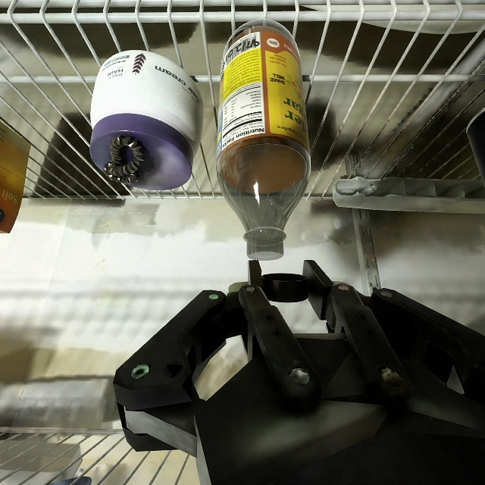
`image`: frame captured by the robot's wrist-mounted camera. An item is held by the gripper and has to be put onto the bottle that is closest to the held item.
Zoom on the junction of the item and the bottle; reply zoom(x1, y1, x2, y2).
zoom(230, 210, 350, 330)
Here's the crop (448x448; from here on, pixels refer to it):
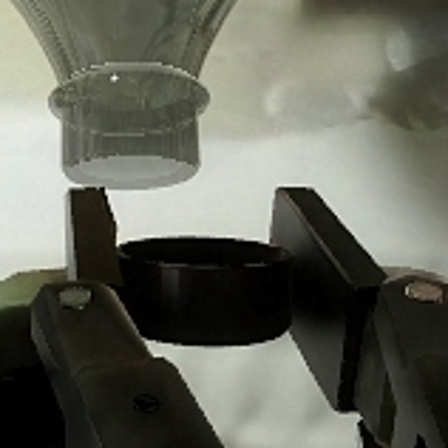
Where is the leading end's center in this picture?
[201, 250]
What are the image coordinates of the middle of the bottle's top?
[129, 174]
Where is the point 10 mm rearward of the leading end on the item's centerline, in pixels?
[200, 308]
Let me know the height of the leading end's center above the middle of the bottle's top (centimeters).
1.39 cm
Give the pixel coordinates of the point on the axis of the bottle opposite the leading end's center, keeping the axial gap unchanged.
[130, 252]
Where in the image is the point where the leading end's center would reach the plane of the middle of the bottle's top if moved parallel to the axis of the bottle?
[198, 171]
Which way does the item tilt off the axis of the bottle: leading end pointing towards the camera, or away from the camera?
towards
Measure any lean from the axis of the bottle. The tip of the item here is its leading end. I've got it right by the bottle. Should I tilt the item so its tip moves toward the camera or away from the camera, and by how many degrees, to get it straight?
Tip away from the camera, 21°
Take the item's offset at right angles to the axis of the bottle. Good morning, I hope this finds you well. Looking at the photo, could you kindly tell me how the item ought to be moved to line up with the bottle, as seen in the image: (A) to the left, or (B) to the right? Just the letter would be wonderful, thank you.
A
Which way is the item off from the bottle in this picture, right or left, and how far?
Right, 12.0 mm
